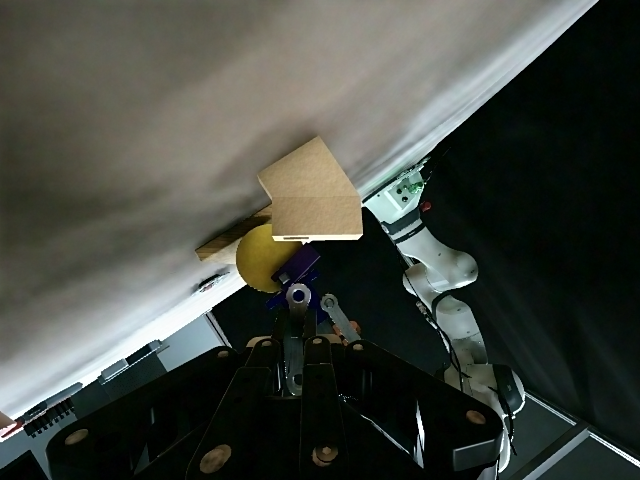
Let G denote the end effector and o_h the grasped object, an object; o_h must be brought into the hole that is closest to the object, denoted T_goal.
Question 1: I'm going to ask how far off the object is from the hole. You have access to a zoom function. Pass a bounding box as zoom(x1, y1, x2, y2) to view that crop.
zoom(210, 210, 390, 390)
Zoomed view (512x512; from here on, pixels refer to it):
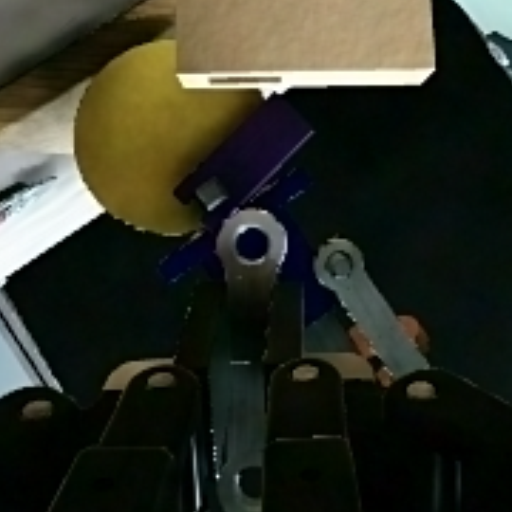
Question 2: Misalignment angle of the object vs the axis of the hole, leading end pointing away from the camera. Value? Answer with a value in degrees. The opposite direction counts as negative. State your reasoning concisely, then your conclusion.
If it were straight, the object would be seen about 86° from end-on
It's seen about 88° from end-on
Its tail end leans 88 - 86 = 2° farther from the camera, so its leading end points closer to the camera
So: -2
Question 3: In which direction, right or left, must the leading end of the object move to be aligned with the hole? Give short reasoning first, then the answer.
Leading end at (252, 209), hole at (244, 80)
Gap along the axis ≈ 30.3 mm
Pushed straight in, it lands at (250, 84)
Its miss has a component of 6.3 px right
Scale that way ≈ 4.14 px/mm
Offset = 6.3 / 4.14 = 1.5 mm
So: left
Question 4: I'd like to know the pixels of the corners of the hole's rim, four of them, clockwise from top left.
(206, 77), (280, 76), (280, 83), (209, 84)
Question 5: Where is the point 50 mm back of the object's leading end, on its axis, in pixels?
(254, 437)
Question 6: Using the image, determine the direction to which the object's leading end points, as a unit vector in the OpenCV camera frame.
[-0.03, -0.98, 0.20]
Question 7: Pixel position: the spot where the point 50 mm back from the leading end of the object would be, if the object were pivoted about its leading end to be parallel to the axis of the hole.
(254, 439)
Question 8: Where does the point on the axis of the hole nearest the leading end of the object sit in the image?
(245, 208)
